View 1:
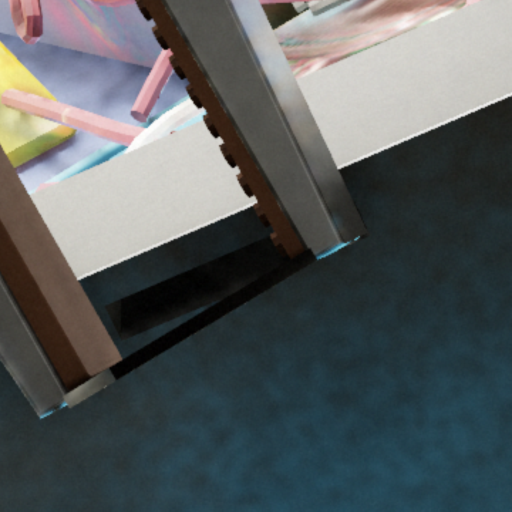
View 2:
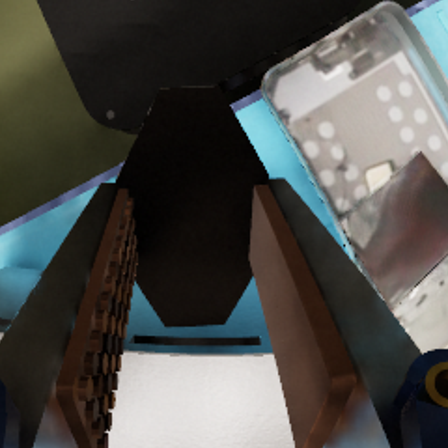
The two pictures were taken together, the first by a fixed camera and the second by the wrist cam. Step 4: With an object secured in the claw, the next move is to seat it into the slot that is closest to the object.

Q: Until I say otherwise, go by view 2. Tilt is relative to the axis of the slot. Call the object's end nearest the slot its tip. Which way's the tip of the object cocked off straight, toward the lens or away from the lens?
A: Away

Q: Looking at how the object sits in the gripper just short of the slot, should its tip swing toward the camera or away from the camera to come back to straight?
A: Its tip should swing 21° toward the camera.

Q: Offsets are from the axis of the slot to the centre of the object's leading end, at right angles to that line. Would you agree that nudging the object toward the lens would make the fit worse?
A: No

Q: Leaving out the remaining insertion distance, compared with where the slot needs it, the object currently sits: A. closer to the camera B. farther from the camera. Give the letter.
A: B

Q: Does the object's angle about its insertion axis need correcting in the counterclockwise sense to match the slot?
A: No.

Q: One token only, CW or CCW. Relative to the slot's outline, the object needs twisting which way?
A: CW
